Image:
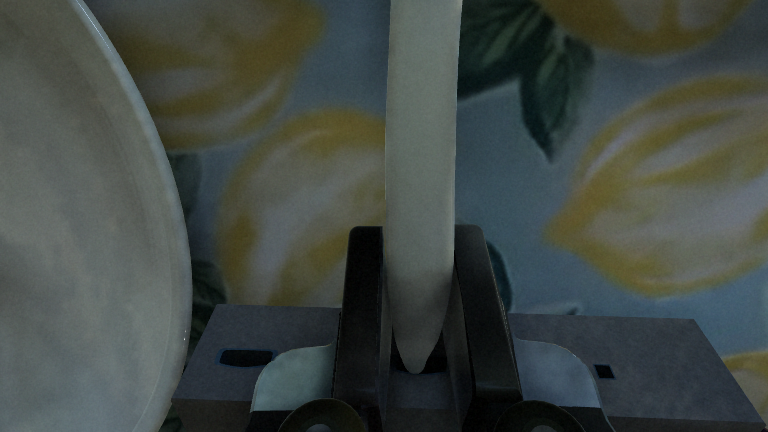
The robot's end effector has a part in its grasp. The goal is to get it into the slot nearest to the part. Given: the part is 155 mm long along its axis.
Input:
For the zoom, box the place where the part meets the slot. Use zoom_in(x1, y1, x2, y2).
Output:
zoom_in(310, 252, 490, 432)
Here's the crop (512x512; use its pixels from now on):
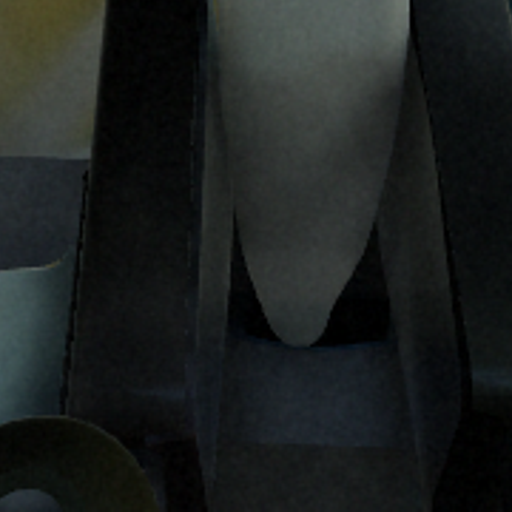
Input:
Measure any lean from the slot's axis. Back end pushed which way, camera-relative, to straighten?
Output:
Toward the camera.
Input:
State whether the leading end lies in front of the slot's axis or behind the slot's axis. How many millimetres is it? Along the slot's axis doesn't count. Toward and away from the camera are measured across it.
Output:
In front, 1.6 mm
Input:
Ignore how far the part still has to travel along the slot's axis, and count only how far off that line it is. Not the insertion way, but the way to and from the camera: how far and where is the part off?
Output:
1.6 mm too close to the camera
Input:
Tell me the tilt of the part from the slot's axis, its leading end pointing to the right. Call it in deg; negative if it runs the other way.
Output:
0
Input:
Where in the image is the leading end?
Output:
(297, 331)
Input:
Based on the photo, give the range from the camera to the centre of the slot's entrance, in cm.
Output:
10.2 cm
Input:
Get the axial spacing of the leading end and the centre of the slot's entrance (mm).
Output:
0.8 mm
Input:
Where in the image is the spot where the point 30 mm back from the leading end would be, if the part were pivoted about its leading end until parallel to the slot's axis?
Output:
(312, 39)
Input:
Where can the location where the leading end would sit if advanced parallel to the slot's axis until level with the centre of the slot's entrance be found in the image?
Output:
(296, 337)
